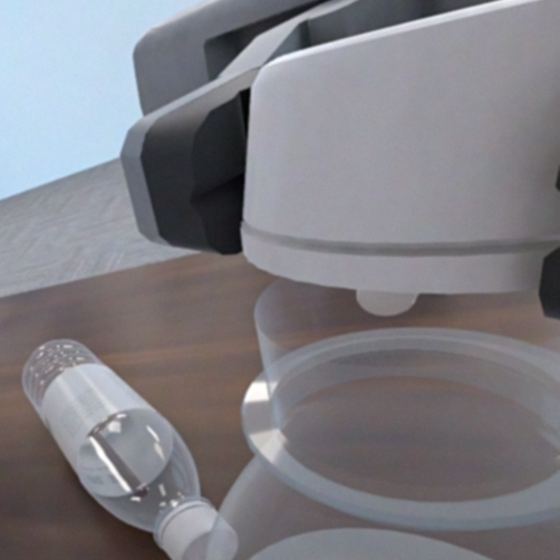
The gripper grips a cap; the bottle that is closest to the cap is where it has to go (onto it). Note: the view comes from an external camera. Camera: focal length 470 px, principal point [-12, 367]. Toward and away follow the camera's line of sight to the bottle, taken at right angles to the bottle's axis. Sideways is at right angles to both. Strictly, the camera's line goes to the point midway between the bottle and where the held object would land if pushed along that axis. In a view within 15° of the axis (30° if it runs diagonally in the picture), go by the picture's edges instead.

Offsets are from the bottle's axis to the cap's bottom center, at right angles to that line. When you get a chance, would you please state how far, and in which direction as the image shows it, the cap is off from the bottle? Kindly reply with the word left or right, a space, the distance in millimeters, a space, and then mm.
right 1.6 mm
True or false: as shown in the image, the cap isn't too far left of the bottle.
True
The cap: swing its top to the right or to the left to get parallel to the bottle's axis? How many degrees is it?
left, 8°
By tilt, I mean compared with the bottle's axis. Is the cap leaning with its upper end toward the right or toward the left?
Its upper end is leaning toward the right.
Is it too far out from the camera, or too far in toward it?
Too far out from the camera, 2.1 mm.
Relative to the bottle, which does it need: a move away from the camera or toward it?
toward
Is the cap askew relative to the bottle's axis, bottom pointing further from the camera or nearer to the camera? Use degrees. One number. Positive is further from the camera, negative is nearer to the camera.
-10
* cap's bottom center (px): [420, 239]
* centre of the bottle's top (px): [400, 400]
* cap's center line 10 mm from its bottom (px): [442, 128]
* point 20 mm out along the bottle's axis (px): [398, 243]
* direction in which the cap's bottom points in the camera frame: [0.19, 0.88, 0.43]
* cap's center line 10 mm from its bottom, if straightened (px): [421, 136]
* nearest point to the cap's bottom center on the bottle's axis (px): [398, 251]
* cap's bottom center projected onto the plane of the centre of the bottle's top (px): [418, 389]
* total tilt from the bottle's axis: 13°
